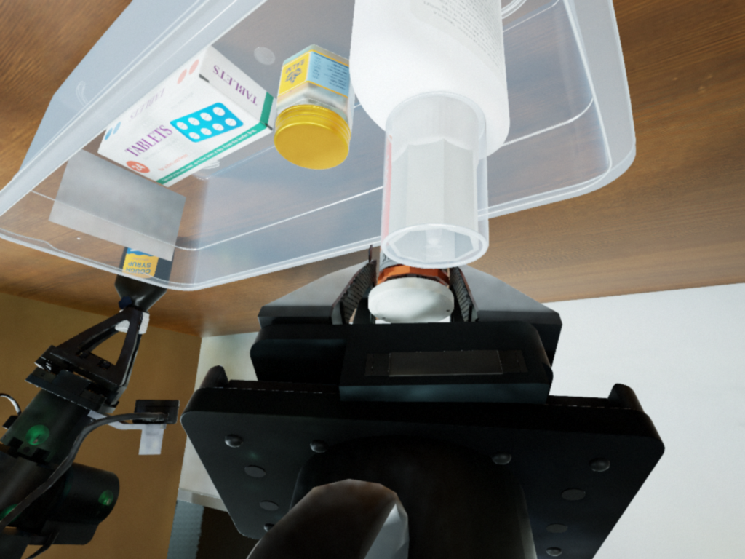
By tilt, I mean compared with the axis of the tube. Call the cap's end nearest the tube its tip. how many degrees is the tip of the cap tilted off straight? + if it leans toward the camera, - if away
-10°
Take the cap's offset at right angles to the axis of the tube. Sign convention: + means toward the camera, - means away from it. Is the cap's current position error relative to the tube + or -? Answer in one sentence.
The error is -.
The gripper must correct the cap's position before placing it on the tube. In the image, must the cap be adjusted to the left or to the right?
To the right
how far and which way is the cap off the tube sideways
0.6 mm left
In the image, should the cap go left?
No
